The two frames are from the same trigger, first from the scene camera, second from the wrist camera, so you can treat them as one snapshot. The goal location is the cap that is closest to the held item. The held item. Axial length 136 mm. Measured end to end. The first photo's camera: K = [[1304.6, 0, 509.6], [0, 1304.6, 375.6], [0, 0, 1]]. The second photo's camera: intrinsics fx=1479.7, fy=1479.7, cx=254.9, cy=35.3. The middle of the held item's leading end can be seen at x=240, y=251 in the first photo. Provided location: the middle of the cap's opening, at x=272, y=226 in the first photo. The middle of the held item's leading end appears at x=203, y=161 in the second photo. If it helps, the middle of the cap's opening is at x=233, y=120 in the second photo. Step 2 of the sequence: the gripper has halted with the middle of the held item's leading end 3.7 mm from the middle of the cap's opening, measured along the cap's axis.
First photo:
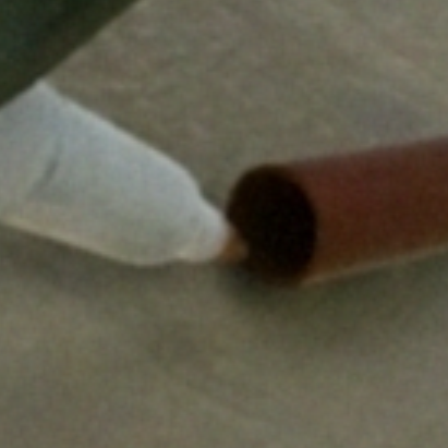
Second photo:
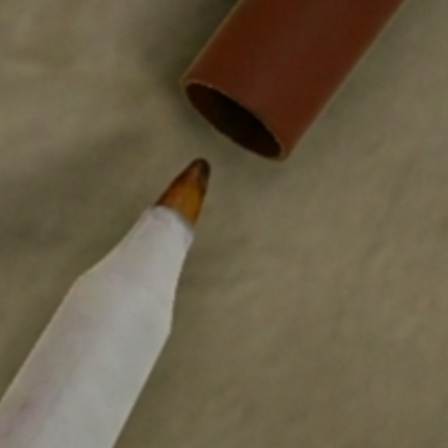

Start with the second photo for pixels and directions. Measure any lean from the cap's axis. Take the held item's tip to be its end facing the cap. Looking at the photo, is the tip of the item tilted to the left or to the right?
To the left.
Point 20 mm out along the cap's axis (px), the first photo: x=99, y=262
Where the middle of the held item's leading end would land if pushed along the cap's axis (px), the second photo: x=230, y=126
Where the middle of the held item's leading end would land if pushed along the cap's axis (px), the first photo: x=268, y=245
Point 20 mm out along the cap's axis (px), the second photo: x=82, y=322
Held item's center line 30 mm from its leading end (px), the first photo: x=40, y=162

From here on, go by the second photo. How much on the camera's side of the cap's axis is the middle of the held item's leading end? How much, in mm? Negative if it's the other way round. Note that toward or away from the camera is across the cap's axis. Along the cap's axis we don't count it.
-1.8
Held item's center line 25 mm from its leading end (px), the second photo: x=65, y=408

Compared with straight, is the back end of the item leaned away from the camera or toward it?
Toward the camera
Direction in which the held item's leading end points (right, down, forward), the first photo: [0.21, 0.09, 0.97]

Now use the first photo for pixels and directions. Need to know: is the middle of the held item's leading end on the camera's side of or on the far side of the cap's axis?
Far side
